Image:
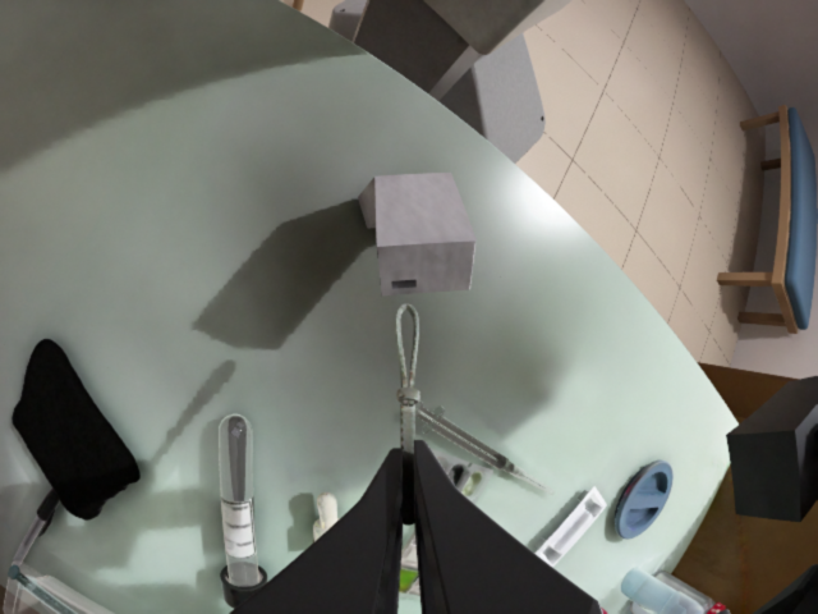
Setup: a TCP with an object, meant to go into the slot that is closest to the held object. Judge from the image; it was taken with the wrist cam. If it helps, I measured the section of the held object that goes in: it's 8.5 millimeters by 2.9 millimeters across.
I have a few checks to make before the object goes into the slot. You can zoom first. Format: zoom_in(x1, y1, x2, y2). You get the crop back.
zoom_in(330, 260, 460, 390)
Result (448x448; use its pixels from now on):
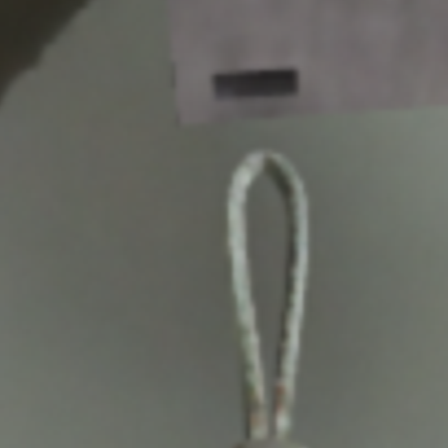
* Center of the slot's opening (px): (255, 84)
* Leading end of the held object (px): (265, 161)
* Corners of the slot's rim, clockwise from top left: (212, 74), (297, 68), (297, 94), (214, 100)
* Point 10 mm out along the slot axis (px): (261, 146)
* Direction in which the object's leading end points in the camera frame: [-0.01, -0.72, 0.69]
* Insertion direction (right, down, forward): [-0.08, -0.72, 0.69]
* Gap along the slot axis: 7.4 mm
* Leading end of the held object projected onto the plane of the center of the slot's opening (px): (260, 116)
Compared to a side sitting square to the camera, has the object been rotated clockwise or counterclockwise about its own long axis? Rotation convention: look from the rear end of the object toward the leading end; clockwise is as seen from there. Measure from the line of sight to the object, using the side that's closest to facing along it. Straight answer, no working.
Clockwise
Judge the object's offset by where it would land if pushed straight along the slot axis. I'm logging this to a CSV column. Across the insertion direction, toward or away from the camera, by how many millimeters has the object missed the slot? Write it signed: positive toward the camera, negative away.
-5.2
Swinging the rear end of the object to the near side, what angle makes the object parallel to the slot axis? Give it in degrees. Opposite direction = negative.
0
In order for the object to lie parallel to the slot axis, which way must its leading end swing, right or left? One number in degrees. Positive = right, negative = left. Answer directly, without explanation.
-4
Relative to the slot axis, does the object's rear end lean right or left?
Left
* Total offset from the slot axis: 5.2 mm
